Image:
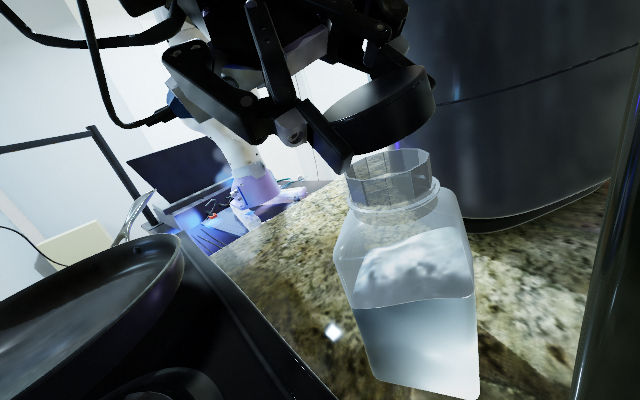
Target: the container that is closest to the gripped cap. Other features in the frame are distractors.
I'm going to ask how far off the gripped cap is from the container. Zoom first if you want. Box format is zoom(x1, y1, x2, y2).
zoom(310, 70, 470, 230)
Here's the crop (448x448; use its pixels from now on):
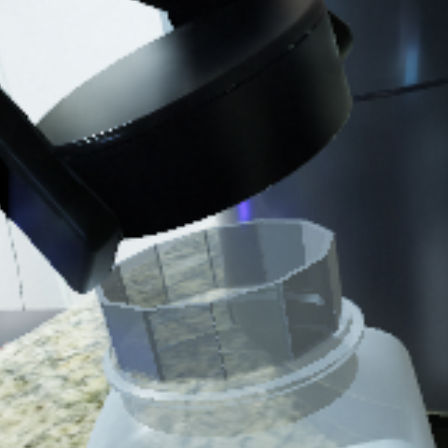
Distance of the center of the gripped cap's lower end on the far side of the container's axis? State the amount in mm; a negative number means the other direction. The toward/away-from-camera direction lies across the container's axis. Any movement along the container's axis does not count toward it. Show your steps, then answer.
Lower end at (197, 159), container at (206, 259)
Gap along the axis ≈ 21.1 mm
Pushed straight on, it lands at (217, 261)
Its miss has a component of 3.5 px nearer to the camera
Scale that way ≈ 1.46 px/mm
Offset = 3.5 / 1.46 = 2.4 mm
=> -2.4
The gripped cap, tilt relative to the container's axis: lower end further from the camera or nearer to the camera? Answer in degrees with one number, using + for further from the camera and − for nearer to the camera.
10
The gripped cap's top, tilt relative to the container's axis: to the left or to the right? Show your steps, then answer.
Lower end at (197, 159)
10 mm back along its center line: (178, 112)
If it were straight, that would be at (186, 107)
The difference has a component of 9.2 px to the left
At about 5.58 px/mm, that's 9.2 / 5.58 = 1.6 mm
Its top leans asin(1.6 / 10) = 9° that way, so its lower end points to the right
=> left
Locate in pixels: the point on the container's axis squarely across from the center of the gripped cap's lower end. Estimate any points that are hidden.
(186, 160)
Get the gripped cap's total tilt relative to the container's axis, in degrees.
14
